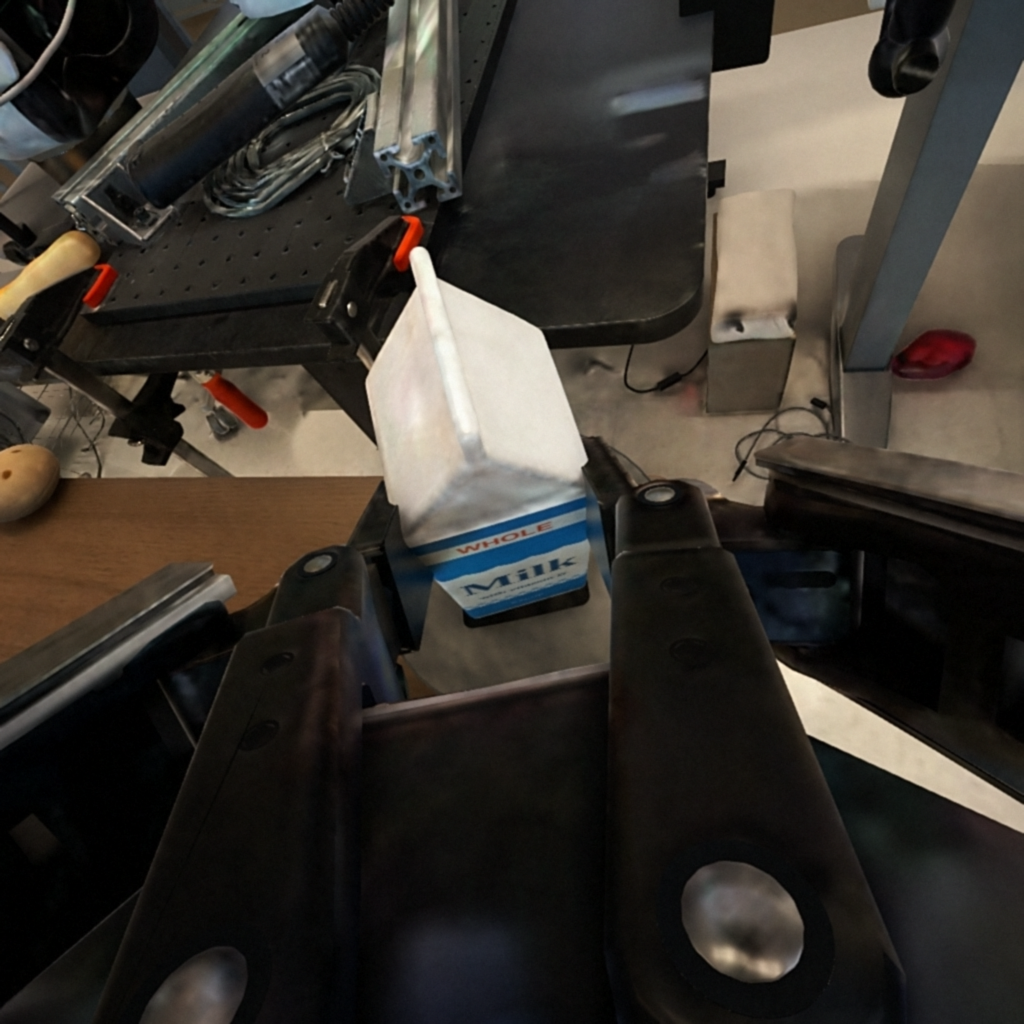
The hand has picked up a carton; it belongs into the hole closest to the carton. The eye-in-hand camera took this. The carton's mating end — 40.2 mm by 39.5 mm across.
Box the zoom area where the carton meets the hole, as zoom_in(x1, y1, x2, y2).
zoom_in(100, 180, 690, 770)
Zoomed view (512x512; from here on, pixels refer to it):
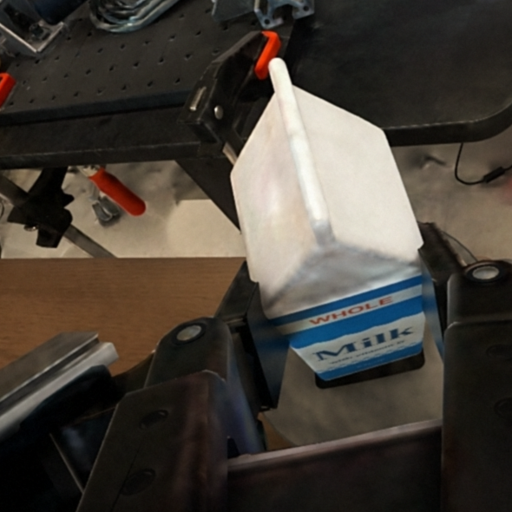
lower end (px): (359, 318)
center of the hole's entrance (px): (363, 326)
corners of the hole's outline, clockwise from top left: (308, 290), (407, 265), (427, 368), (315, 391)
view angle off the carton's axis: 19 deg
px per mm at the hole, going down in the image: 2.4
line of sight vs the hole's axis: 27 deg
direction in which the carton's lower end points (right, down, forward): [0.11, 0.36, 0.93]
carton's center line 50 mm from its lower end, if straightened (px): (309, 252)
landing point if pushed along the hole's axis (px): (363, 325)

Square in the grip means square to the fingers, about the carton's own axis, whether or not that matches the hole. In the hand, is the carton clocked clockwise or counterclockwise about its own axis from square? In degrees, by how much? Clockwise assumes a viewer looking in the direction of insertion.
counterclockwise, 5 deg

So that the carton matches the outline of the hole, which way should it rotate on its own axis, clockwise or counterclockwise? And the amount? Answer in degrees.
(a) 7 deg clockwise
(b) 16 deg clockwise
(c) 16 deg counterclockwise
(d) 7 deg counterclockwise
a

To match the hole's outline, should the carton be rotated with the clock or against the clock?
with

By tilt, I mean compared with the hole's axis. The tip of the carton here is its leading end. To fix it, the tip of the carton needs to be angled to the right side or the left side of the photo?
It needs to be angled to the right side.

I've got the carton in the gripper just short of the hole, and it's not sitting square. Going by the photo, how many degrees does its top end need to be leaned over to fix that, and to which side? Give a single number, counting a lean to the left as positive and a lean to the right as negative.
10°

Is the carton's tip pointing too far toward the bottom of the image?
No

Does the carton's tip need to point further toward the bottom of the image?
Yes

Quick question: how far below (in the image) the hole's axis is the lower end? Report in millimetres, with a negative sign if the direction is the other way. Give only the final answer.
-0.5
